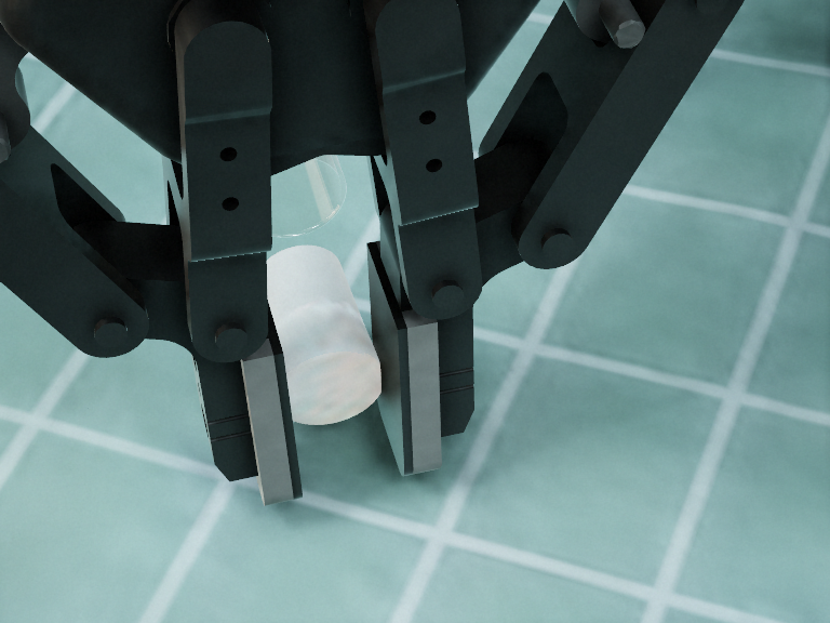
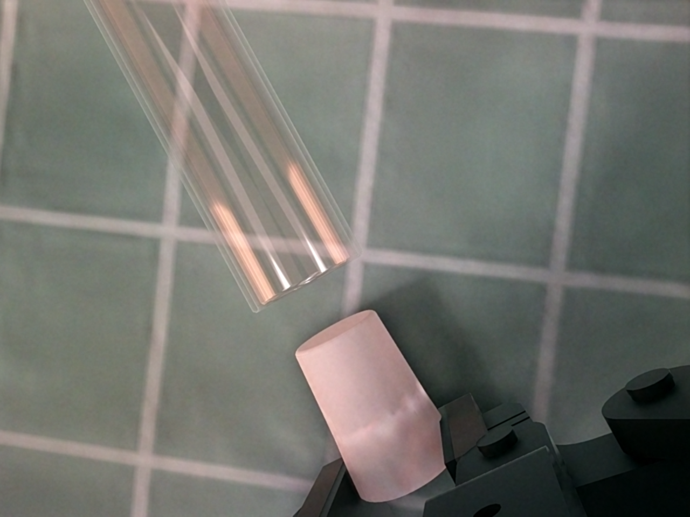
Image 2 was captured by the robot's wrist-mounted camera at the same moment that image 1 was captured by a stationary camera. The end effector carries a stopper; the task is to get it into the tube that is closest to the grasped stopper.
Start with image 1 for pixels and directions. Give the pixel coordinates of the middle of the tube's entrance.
(293, 197)
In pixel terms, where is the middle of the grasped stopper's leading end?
(297, 273)
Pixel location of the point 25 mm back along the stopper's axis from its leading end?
(326, 377)
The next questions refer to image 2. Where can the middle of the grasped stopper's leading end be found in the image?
(333, 330)
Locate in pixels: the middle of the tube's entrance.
(309, 283)
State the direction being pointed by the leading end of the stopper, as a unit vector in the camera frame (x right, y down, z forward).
[-0.47, -0.88, -0.05]
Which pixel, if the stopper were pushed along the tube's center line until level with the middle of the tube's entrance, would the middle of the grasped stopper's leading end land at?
(308, 284)
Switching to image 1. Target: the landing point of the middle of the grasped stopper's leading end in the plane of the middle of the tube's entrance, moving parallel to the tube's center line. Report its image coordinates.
(287, 240)
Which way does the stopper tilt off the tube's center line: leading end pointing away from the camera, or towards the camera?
Towards
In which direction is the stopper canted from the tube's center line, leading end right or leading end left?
Right
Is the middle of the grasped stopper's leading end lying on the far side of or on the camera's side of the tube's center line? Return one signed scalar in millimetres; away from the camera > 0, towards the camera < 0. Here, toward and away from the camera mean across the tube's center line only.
+10
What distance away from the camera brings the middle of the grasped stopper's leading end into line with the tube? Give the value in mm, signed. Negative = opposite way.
-10
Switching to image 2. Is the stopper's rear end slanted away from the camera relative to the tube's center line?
Yes
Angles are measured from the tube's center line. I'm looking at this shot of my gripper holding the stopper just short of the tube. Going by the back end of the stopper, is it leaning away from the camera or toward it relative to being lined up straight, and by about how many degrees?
Away from the camera, 4°
